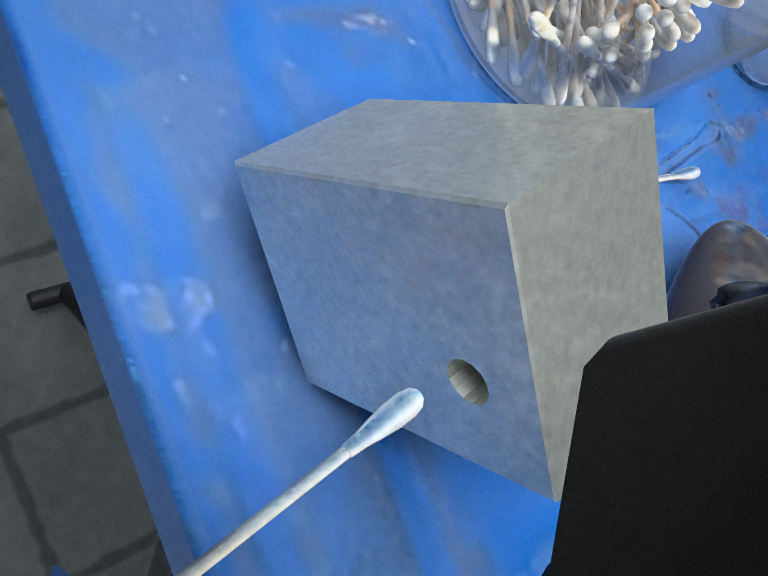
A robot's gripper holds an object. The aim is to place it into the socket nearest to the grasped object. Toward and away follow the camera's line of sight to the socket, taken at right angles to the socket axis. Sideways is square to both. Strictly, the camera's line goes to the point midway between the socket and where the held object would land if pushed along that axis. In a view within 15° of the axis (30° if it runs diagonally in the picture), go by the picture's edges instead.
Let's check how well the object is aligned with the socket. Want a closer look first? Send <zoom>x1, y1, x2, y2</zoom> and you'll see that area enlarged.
<zoom>240, 230, 580, 570</zoom>
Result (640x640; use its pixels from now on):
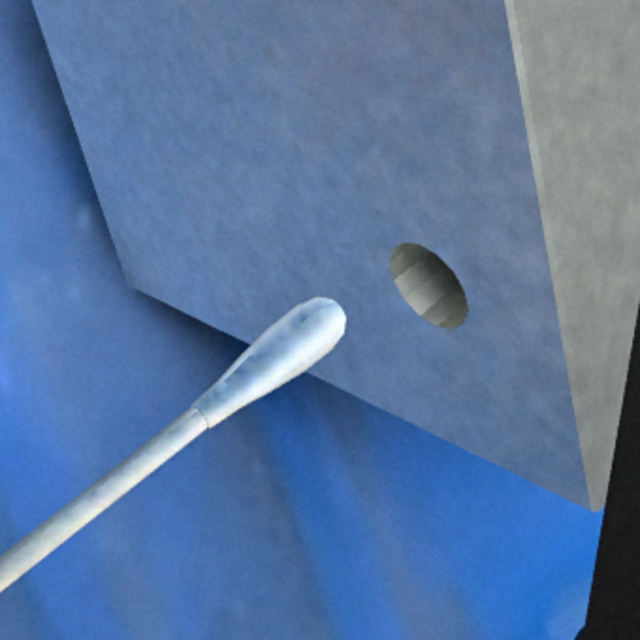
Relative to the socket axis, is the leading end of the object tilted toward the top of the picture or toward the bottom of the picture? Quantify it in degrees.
0°
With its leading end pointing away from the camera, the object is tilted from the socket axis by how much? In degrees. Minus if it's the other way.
-4
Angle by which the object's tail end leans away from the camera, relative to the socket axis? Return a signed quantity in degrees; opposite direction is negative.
4
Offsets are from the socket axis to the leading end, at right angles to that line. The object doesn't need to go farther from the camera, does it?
Yes, it does.
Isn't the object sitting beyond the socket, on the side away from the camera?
No
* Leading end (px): (338, 308)
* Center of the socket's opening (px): (428, 285)
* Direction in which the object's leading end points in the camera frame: [0.73, -0.49, 0.47]
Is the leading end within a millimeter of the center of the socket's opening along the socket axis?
No
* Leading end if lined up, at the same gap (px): (340, 357)
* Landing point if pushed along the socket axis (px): (429, 237)
